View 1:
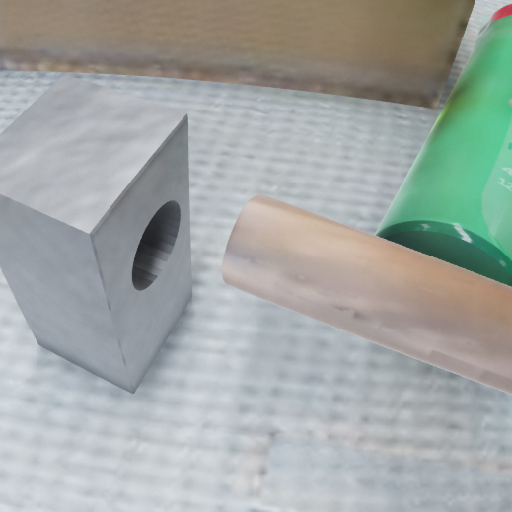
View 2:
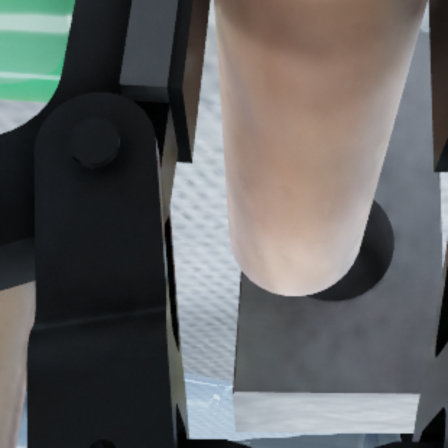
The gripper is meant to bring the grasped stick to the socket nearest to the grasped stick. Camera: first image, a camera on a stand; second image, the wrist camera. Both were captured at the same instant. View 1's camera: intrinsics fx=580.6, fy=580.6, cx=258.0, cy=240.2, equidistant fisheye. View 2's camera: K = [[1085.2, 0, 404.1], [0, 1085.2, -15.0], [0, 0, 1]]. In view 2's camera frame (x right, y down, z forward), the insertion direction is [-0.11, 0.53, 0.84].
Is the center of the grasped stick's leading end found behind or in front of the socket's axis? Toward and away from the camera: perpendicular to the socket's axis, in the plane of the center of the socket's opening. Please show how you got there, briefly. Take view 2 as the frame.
View 2: leading end at (295, 234), socket at (333, 241)
View 1: leading end at (240, 238), socket at (157, 245)
Let g be the gap along the axis, d the offset away from view 2's camera, and s the offset to the right in view 2
s ≈ -9.1 mm
In view 2 it looks 0.2 mm out along the axis: 0.33 g + 0.94 d + 0.05 s = 0.2
In view 1 it looks 22.5 mm out along the axis: 0.94 g + 0.27 d - 0.21 s = 22.5
Solving: g = 24.1 mm, d = -7.8 mm
Answer: in front

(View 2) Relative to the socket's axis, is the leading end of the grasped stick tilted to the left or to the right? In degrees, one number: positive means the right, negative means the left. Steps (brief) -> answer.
Leading end at (295, 234)
50 mm back along its center line: (304, 151)
If it were straight, that would be at (303, 144)
The difference has a component of 1.9 px to the right
At about 5.32 px/mm, that's 1.9 / 5.32 = 0.4 mm
Its rear end leans asin(0.4 / 50) = 0° that way
Answer: 0

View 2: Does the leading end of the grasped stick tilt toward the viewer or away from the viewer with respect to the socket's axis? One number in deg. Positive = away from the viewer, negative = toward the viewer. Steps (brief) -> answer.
If it were straight, the grasped stick would be seen about 19° from end-on
It's seen about 18° from end-on
Its rear end leans 19 - 18 = 1° toward the viewer, so its leading end points away from the viewer
Answer: 1
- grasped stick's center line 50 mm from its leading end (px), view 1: (395, 297)
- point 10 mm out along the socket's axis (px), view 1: (185, 257)
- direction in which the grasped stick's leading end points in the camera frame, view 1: [-0.91, -0.35, 0.22]
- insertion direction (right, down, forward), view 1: [-0.91, -0.36, 0.19]
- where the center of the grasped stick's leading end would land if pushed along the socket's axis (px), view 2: (292, 267)
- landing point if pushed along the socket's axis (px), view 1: (171, 210)
